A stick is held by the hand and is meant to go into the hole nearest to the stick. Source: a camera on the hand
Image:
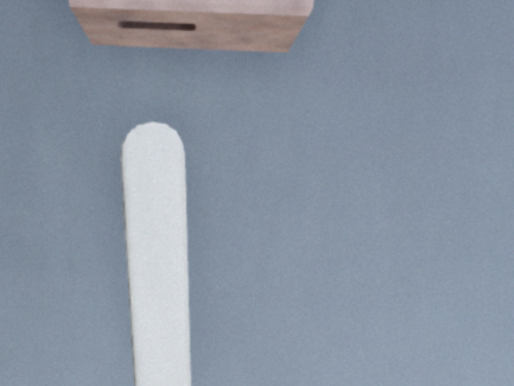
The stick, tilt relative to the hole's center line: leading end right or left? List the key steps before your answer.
Leading end at [151, 122]
20 mm back along its center line: [160, 325]
If it were straight, that would be at [142, 325]
The difference has a component of 17.0 px right
At about 8.99 px/mm, that's 17.0 / 8.99 = 1.9 mm
Its rear end leans asin(1.9 / 20) = 5° that way, so its leading end points left
Answer: Left
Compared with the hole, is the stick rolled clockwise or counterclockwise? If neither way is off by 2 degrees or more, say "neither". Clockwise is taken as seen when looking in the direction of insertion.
Clockwise
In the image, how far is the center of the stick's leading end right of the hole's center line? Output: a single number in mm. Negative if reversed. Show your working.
Leading end at [151, 122], hole at [156, 25]
Gap along the axis ≈ 8.1 mm
Pushed straight in, it lands at [155, 24]
Its miss has a component of 1.4 px left
Scale that way ≈ 10.61 px/mm
Offset = 1.4 / 10.61 = 0.1 mm
Answer: -0.1
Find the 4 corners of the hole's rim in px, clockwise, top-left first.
[115, 20], [195, 23], [195, 30], [118, 27]
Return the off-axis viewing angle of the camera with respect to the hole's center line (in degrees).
76 degrees
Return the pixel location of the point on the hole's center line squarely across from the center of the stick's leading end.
[152, 123]
